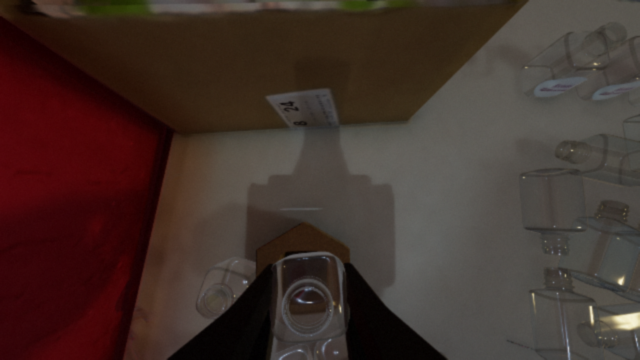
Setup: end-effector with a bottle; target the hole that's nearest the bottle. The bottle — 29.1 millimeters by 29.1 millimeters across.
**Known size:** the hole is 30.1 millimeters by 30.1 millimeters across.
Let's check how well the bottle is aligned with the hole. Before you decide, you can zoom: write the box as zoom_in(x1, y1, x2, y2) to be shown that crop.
zoom_in(250, 170, 440, 360)
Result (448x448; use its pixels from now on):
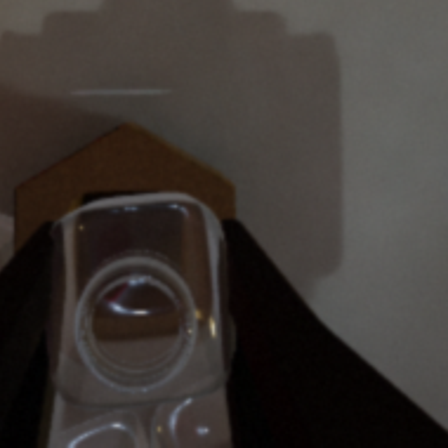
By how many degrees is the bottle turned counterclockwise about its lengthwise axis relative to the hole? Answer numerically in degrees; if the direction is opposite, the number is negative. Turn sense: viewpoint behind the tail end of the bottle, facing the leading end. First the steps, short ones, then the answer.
Across its leading end, its midline runs from (78, 270) to (206, 256)
Matched to the hole, that would run from (78, 264) to (206, 262)
So it's rolled about 5° counterclockwise
Answer: 5
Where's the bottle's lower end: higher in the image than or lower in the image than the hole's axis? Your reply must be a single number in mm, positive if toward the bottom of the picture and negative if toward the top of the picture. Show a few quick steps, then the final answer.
Leading end at (142, 263), hole at (124, 253)
Gap along the axis ≈ 20.3 mm
Pushed straight in, it lands at (145, 244)
Its miss has a component of 8.8 px toward the top of the picture
Scale that way ≈ 4.19 px/mm
Offset = 8.8 / 4.19 = 2.1 mm
Answer: -2.1
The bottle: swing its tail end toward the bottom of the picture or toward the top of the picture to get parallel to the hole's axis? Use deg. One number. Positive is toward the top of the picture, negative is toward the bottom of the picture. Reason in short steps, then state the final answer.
Leading end at (142, 263)
50 mm back along its center line: (136, 315)
If it were straight, that would be at (131, 348)
The difference has a component of 32.5 px toward the top of the picture
At about 7.69 px/mm, that's 32.5 / 7.69 = 4.2 mm
Its tail end leans asin(4.2 / 50) = 5° that way, so its leading end points toward the bottom of the picture
Answer: -5
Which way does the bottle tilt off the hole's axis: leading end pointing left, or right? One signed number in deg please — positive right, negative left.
-1
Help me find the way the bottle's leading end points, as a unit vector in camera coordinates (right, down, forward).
[-0.02, 0.23, 0.97]
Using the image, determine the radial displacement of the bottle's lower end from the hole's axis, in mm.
5.5 mm
